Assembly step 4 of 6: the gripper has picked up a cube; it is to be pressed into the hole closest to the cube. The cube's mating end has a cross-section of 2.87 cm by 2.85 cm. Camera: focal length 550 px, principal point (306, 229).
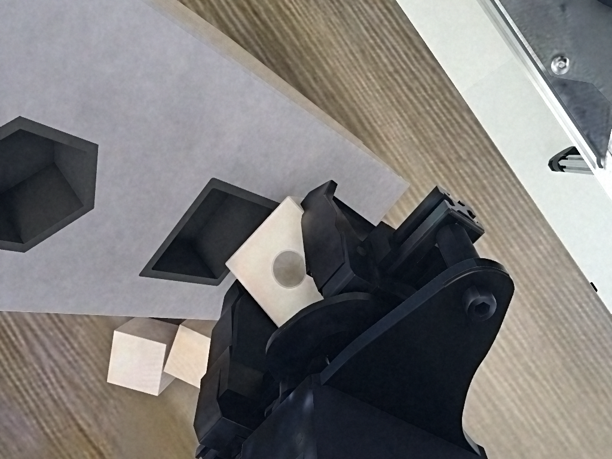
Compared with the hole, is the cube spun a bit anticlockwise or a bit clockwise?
anticlockwise
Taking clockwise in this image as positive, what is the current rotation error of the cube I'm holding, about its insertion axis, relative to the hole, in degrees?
-3°
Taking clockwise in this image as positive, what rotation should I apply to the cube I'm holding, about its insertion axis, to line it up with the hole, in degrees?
+3°
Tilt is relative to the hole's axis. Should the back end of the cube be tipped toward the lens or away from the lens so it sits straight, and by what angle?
Toward the lens, 12°
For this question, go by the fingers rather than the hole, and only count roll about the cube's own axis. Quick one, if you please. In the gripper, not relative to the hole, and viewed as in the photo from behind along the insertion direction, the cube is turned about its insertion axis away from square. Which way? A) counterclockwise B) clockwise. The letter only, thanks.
B
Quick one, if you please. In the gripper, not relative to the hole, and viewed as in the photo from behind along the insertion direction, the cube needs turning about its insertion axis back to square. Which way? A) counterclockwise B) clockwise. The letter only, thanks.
A
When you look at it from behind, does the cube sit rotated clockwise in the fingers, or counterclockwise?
clockwise
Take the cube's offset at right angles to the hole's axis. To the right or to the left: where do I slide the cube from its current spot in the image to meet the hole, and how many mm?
To the left, 16 mm
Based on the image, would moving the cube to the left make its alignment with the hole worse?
No
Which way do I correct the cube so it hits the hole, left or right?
left
